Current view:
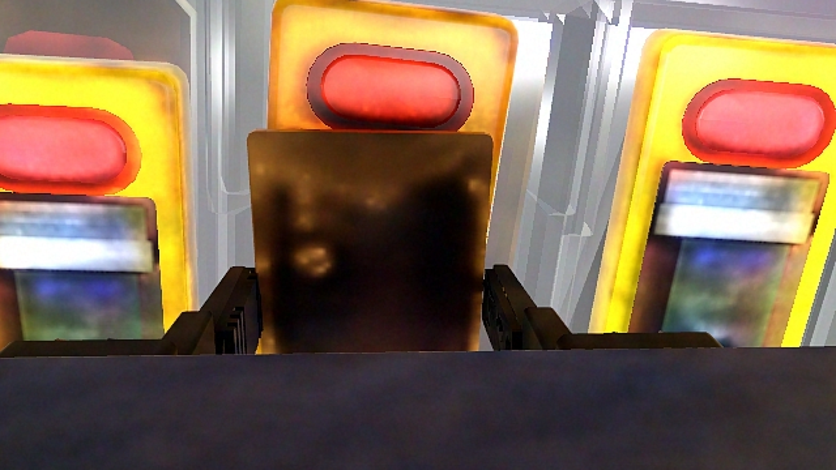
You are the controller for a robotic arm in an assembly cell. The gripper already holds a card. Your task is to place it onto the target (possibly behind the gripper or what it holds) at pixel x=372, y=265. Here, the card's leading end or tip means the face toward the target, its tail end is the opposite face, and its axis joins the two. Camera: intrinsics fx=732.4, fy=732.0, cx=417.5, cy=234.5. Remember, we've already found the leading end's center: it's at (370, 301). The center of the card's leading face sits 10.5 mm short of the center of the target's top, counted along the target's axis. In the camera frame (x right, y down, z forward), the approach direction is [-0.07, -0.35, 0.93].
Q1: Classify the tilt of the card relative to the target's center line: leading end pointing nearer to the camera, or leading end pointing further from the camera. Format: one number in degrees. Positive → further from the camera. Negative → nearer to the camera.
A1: -3

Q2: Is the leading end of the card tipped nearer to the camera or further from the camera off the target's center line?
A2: nearer
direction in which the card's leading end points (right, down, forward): [-0.06, -0.40, 0.91]

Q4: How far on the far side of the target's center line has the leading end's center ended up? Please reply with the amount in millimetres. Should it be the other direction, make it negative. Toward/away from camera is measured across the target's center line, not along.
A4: 5.2

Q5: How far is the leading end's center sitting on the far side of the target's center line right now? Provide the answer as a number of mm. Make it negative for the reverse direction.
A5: 5.2
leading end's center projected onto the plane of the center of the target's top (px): (370, 283)

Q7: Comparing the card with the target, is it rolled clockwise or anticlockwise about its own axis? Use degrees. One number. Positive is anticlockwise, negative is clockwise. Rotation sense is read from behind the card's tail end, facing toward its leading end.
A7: 5

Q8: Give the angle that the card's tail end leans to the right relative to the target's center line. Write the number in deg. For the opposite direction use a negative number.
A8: -1

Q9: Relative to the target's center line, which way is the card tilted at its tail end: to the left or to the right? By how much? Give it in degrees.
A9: left, 1°
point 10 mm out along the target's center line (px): (373, 280)
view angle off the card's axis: 29°
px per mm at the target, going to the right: 3.9
